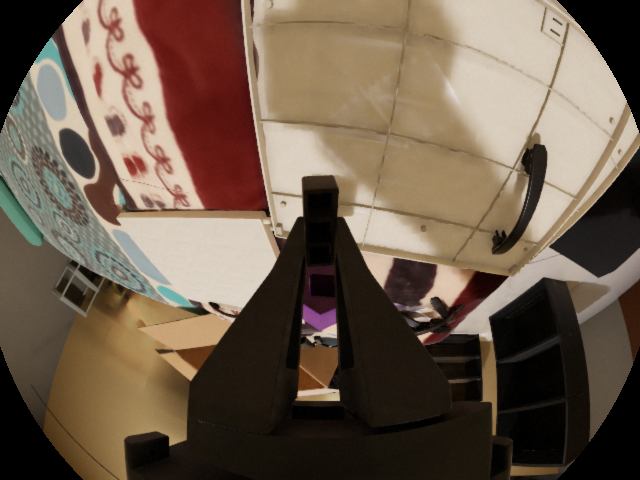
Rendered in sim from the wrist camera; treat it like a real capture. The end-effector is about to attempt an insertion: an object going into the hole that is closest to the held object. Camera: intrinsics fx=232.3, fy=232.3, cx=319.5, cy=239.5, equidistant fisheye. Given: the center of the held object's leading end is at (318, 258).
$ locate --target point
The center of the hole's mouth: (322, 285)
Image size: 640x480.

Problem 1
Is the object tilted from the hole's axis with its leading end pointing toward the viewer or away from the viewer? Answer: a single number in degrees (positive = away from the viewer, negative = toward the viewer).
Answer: -8
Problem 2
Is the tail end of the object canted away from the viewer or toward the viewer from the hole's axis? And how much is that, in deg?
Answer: 8 degrees away
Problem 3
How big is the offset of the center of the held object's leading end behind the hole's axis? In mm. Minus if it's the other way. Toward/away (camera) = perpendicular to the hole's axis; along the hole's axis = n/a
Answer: -2.2
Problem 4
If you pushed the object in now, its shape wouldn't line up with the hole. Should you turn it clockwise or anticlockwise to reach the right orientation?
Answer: Turn it clockwise.
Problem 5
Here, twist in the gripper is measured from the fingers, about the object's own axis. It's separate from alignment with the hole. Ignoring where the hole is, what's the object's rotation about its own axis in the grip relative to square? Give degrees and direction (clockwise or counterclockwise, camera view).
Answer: 7° counterclockwise
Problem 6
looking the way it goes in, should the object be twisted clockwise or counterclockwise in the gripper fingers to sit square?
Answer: clockwise
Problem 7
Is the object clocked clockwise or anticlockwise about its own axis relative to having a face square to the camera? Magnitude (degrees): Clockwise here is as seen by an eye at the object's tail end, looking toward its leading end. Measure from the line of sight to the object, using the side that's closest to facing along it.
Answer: 7 degrees anticlockwise
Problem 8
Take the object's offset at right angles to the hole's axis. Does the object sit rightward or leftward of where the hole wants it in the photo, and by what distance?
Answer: Leftward, 2.3 mm
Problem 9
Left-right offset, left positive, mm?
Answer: 2.3 mm
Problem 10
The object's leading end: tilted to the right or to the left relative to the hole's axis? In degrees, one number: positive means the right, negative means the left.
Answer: 0
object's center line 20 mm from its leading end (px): (319, 228)
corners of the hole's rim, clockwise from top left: (309, 273), (337, 275), (336, 297), (307, 295)
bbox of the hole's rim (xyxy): [307, 273, 337, 297]
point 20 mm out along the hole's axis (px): (323, 268)
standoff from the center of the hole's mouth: 33.2 mm
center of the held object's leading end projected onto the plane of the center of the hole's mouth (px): (319, 288)
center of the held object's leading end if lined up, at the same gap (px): (323, 254)
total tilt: 8 degrees
